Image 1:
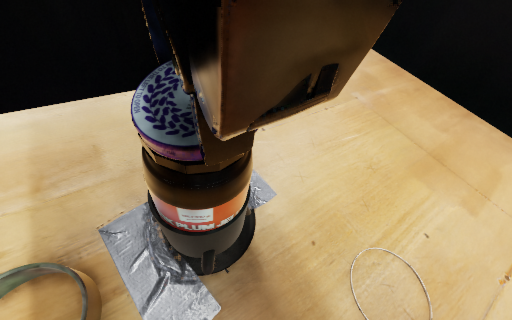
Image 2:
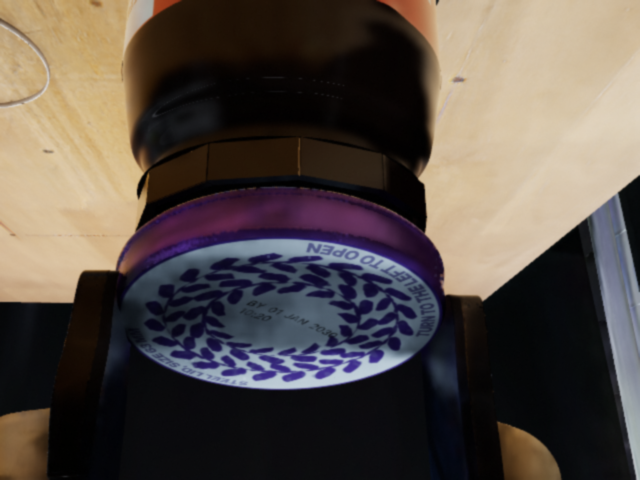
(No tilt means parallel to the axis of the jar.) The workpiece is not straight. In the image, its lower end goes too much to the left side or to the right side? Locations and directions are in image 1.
right
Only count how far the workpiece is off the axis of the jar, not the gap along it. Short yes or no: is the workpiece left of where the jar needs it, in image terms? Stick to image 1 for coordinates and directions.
No
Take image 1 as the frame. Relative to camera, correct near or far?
Near
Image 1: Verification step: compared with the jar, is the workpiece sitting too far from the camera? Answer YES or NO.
YES
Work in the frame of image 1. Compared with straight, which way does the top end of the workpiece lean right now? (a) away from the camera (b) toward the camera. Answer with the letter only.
b
